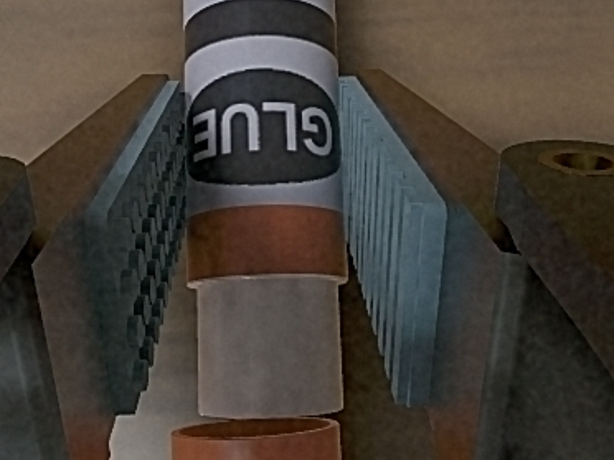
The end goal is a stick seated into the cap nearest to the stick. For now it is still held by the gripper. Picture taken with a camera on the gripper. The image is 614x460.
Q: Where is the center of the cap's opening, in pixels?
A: [255, 426]

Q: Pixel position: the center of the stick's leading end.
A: [271, 409]

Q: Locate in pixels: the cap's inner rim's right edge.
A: [330, 422]

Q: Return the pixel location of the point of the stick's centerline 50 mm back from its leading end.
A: [262, 108]

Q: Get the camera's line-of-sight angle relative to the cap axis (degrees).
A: 84°

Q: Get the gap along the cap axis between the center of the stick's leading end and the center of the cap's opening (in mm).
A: 2 mm

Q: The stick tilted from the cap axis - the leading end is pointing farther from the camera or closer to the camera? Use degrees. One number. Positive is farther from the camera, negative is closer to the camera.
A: 1

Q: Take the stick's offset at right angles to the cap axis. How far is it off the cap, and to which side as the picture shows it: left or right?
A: 3 mm to the right

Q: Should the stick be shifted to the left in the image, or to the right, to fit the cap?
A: It should be shifted to the left.

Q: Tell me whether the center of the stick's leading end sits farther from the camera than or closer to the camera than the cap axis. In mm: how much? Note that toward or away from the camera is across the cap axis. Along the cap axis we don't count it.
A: farther, 2 mm

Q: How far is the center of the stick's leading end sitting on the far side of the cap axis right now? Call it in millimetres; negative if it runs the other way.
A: 2

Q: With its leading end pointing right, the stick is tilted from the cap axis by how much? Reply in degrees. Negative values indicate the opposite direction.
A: -1

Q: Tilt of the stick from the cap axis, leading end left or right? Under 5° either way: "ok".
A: ok

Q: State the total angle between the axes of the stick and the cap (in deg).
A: 2°
